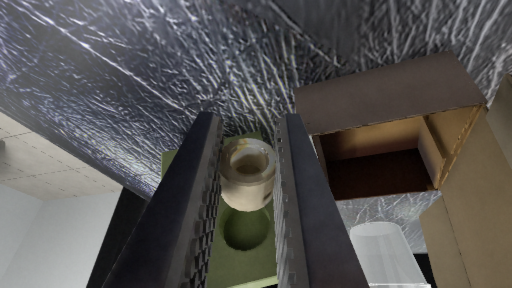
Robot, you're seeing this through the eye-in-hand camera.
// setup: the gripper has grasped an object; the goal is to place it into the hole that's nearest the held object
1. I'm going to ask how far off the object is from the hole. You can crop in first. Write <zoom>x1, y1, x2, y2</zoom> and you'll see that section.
<zoom>170, 128, 330, 288</zoom>
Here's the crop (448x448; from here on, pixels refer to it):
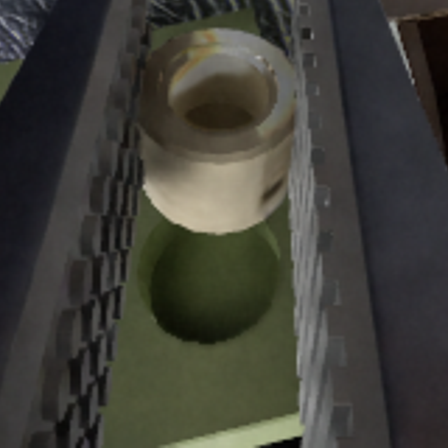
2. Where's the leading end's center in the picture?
(217, 168)
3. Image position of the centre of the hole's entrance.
(208, 266)
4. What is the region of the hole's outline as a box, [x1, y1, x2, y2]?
[137, 199, 280, 343]
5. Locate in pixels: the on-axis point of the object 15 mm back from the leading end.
(218, 95)
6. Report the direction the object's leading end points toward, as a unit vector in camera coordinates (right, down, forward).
[-0.03, 0.68, 0.74]
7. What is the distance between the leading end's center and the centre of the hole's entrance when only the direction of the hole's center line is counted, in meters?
0.0296 m
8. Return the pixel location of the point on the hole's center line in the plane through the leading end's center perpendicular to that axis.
(177, 191)
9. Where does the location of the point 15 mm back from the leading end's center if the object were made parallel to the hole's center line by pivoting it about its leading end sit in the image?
(200, 109)
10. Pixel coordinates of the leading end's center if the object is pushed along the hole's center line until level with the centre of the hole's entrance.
(239, 247)
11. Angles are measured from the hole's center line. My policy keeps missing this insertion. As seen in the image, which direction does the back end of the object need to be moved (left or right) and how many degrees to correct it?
Left, 9 degrees
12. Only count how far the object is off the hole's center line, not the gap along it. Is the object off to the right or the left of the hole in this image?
The right
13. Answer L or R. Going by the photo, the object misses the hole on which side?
R
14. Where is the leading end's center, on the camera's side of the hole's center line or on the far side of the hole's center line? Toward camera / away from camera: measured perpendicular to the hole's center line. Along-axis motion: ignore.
far side
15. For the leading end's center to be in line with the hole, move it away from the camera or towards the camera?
towards
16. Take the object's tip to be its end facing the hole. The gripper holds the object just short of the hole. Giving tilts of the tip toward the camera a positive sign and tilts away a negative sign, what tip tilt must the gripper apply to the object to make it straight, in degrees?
-4°
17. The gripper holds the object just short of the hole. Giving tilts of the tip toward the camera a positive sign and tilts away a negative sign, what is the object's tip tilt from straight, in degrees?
+4°
